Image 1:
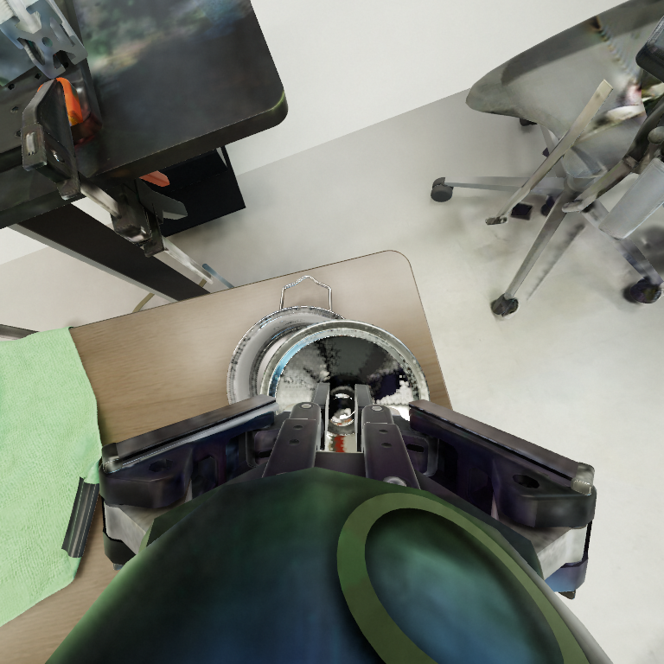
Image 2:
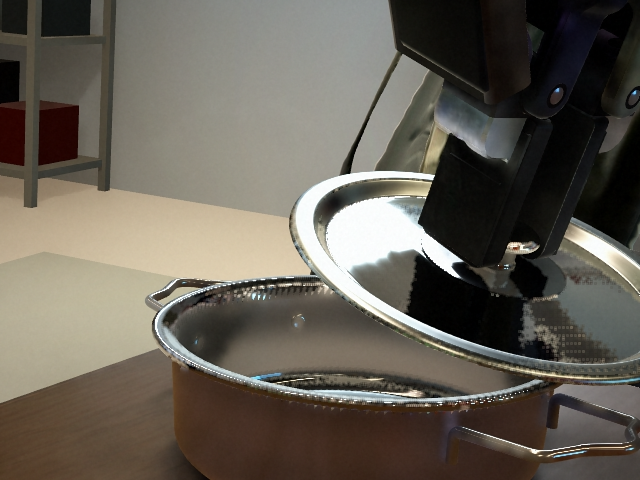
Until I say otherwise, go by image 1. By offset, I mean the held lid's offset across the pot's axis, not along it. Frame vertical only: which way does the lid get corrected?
Toward the top
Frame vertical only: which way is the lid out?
Toward the bottom
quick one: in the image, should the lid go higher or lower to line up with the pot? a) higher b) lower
a
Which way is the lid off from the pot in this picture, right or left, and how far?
Right, 27 mm
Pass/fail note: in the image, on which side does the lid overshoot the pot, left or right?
Right
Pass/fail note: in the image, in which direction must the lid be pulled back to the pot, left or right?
Left
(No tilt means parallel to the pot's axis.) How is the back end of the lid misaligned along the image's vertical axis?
Tilted down
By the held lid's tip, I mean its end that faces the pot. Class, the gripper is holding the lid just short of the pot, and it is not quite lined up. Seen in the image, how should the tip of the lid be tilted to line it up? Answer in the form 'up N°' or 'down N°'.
down 16°
